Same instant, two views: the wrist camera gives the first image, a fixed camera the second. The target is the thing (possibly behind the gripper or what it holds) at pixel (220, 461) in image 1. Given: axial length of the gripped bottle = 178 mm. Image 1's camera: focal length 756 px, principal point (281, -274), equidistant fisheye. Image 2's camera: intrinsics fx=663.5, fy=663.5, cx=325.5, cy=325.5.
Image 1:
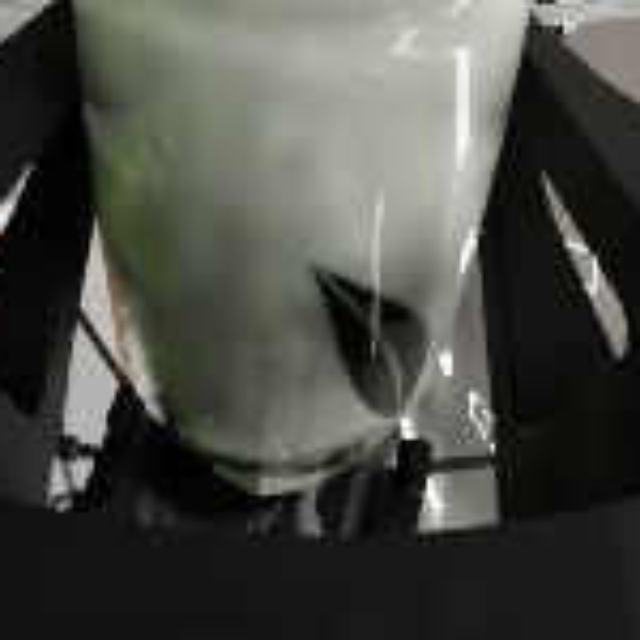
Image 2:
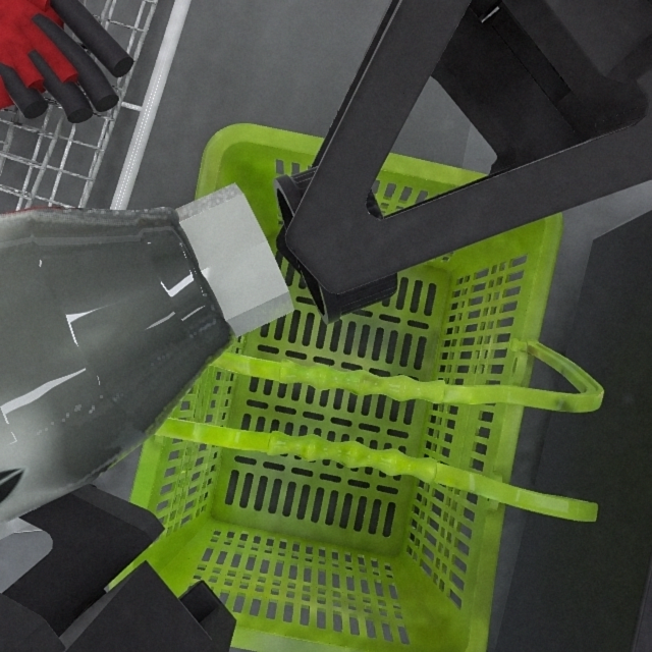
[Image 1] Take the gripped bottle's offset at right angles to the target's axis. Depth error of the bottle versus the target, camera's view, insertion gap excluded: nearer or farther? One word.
farther
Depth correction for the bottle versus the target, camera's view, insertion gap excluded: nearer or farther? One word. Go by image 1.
nearer
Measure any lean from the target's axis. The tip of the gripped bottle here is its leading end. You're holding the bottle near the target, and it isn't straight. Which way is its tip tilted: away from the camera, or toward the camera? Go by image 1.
away
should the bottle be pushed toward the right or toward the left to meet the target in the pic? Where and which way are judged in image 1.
toward the left
